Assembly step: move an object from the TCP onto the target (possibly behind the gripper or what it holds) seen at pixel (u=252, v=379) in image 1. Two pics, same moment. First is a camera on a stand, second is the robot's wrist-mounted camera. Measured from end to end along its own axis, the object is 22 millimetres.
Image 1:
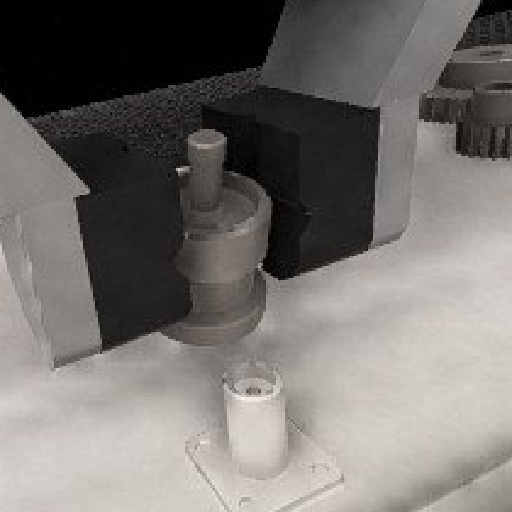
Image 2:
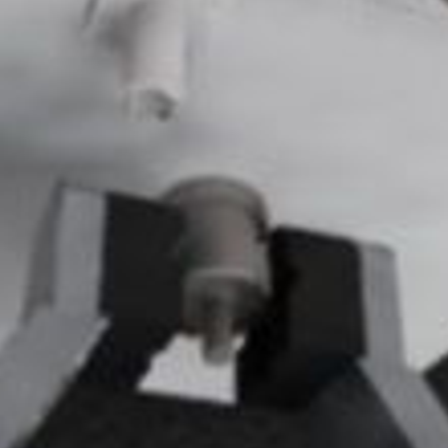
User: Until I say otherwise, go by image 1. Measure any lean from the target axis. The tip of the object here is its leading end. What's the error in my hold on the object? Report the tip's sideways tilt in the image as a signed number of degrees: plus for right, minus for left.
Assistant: -7°
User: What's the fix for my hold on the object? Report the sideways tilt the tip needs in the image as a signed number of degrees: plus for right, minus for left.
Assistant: 7°
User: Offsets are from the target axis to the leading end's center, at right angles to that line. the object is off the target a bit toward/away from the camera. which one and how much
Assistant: toward, 6 mm
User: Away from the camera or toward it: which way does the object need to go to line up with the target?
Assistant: away
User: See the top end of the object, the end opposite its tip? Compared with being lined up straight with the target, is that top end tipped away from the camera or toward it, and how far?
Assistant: Toward the camera, 12 degrees.
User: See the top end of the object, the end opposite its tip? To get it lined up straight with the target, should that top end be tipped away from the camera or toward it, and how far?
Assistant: Away from the camera, 12 degrees.
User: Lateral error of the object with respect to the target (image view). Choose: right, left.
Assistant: Left
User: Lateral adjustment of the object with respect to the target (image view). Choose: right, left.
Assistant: Right
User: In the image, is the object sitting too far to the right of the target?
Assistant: No
